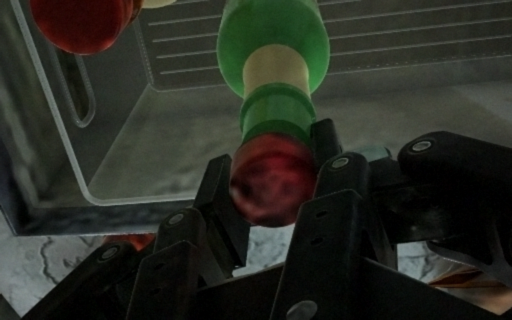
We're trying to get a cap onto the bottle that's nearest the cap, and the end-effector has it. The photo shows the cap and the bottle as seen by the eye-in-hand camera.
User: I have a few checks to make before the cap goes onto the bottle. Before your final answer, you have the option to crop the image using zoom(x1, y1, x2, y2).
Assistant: zoom(210, 80, 350, 220)
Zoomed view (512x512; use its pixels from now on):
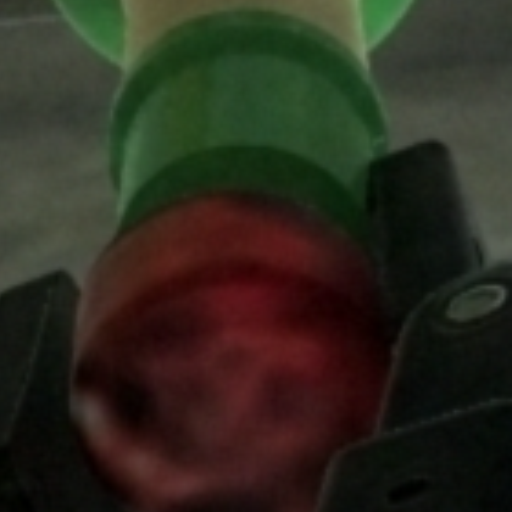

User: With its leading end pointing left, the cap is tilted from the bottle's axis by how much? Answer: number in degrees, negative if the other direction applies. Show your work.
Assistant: Leading end at (230, 326)
10 mm back along its center line: (237, 394)
If it were straight, that would be at (226, 398)
The difference has a component of 10.5 px right
At about 13.4 px/mm, that's 10.5 / 13.4 = 0.8 mm
Its tail end leans asin(0.8 / 10) = 5° that way, so its leading end points left
Final answer: 5

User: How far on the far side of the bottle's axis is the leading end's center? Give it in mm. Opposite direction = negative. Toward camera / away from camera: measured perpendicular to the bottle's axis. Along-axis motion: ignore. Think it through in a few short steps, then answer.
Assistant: Leading end at (230, 326), bottle at (244, 260)
Gap along the axis ≈ 7.2 mm
Pushed straight on, it lands at (232, 279)
Its miss has a component of 18.7 px away from the camera
Scale that way ≈ 10.45 px/mm
Offset = 18.7 / 10.45 = 1.8 mm
Final answer: 1.8

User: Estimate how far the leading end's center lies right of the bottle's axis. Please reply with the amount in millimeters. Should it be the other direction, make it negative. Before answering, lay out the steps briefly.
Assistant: Leading end at (230, 326), bottle at (244, 260)
Gap along the axis ≈ 7.2 mm
Pushed straight on, it lands at (232, 279)
Its miss has a component of 10.5 px left
Scale that way ≈ 12.23 px/mm
Offset = 10.5 / 12.23 = 0.9 mm
Final answer: -0.9
